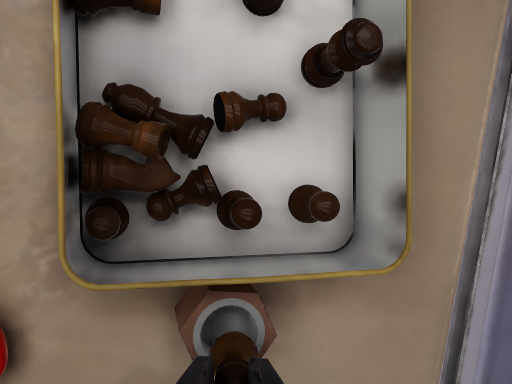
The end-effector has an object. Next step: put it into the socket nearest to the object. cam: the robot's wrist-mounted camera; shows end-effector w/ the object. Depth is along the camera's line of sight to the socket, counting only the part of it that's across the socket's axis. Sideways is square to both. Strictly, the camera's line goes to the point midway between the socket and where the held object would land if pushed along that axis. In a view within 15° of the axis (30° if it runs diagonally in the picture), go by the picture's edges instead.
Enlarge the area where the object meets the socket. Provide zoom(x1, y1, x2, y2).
zoom(180, 244, 320, 384)
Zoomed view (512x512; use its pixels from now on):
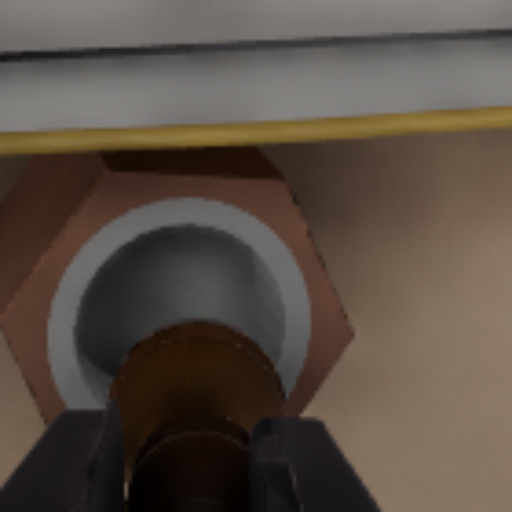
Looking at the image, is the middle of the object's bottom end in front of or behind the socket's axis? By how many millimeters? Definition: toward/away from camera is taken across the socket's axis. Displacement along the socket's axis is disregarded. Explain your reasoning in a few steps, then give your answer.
Leading end at (196, 397), socket at (181, 330)
Gap along the axis ≈ 9.2 mm
Pushed straight in, it lands at (180, 364)
Its miss has a component of 29.6 px away from the viewer
Scale that way ≈ 9.87 px/mm
Offset = 29.6 / 9.87 = 3.0 mm
Answer: behind, 3.0 mm
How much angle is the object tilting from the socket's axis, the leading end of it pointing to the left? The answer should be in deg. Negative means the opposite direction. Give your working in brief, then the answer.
Leading end at (196, 397)
20 mm back along its center line: (198, 489)
If it were straight, that would be at (239, 484)
The difference has a component of 38.3 px to the left
At about 12.54 px/mm, that's 38.3 / 12.54 = 3.1 mm
Its rear end leans asin(3.1 / 20) = 9° that way, so its leading end points to the right
Answer: -9
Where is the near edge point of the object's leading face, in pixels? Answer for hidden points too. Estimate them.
(159, 322)
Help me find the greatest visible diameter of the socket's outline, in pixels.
219 px
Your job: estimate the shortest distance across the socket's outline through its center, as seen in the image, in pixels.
203 px
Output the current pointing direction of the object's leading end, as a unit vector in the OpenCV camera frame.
[-0.05, -0.04, 1.00]
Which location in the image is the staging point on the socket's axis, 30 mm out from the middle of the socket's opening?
(241, 446)
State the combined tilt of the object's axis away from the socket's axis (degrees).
9°
